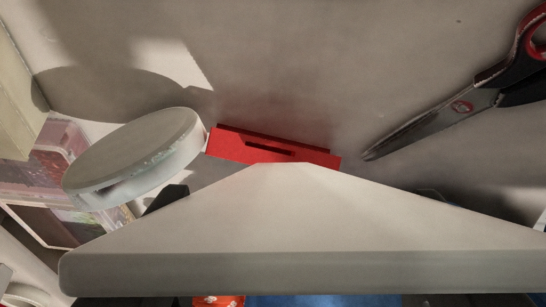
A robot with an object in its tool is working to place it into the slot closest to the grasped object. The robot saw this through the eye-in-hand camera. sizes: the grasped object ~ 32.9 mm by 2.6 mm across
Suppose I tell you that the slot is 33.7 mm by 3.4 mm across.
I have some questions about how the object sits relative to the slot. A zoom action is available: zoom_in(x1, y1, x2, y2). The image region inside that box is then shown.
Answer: zoom_in(200, 100, 350, 250)
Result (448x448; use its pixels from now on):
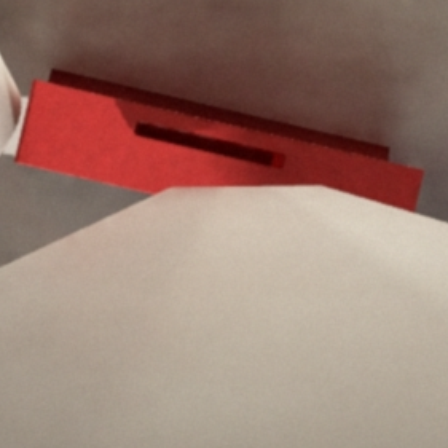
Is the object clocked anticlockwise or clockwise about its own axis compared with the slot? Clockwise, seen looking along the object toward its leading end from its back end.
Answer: Anticlockwise
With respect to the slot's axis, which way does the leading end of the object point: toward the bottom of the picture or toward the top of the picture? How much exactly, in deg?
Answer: 0°
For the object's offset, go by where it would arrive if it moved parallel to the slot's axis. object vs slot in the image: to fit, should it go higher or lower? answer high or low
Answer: high
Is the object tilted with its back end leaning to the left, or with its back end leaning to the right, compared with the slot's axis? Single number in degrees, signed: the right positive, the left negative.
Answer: -3
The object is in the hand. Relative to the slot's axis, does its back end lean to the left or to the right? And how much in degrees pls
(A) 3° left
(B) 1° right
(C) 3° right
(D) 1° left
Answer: A
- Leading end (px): [246, 192]
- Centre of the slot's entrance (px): [210, 144]
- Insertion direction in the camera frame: [-0.05, -0.01, 1.00]
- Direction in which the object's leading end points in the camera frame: [0.01, 0.00, 1.00]
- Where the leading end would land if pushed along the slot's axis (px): [242, 191]
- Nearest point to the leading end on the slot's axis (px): [212, 144]
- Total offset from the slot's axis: 12 mm
